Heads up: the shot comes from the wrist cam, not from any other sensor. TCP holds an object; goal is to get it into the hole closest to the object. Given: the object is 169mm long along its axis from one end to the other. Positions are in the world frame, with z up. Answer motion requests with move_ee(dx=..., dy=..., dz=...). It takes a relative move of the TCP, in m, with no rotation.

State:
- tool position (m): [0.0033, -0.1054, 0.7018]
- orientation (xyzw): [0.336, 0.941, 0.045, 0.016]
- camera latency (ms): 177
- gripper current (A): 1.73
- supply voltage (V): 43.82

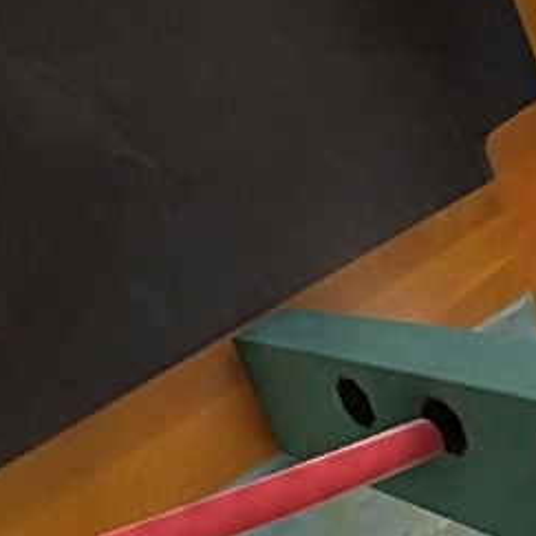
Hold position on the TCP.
move_ee(dx=0.0000, dy=0.0000, dz=0.0000)
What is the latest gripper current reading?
1.73 A
